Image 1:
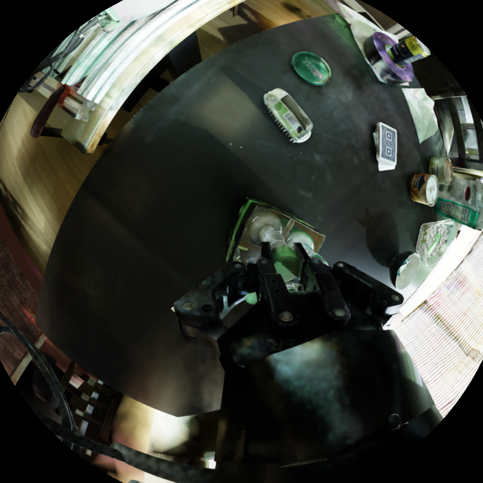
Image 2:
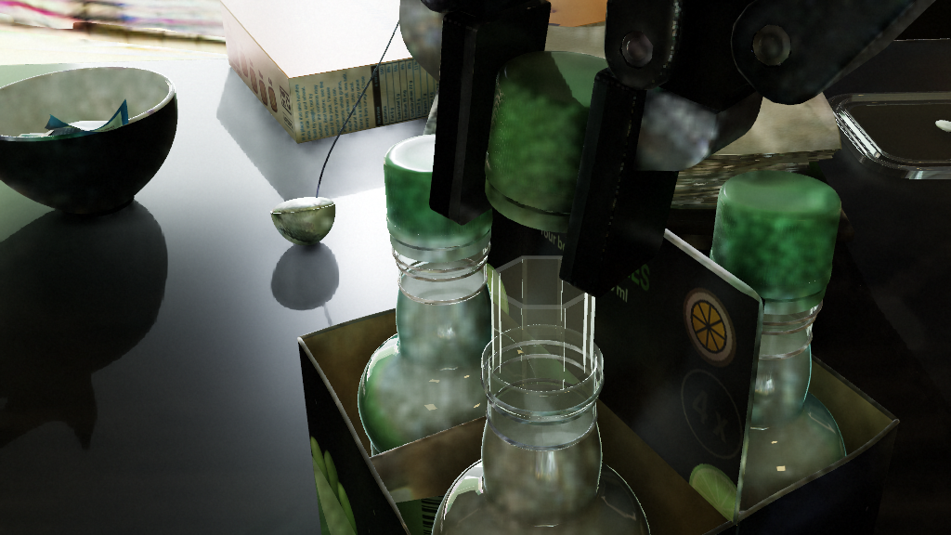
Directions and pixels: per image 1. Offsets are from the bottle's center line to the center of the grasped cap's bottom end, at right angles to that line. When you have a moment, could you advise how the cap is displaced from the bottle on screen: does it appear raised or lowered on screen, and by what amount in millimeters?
Lowered, 0.6 mm
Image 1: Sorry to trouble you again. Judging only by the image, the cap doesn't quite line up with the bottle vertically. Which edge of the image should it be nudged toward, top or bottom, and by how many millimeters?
Top, 0.6 mm
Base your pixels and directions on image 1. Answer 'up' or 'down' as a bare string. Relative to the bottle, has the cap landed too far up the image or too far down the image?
down
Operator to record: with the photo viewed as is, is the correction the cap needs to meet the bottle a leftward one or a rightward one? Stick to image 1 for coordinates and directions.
Rightward
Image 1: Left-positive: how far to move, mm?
-1.8 mm
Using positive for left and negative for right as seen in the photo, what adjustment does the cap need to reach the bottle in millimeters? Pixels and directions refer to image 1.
-1.8 mm
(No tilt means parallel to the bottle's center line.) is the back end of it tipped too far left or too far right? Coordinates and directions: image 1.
left
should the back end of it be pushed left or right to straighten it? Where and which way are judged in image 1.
right
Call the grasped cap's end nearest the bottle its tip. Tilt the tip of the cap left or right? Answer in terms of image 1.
Left
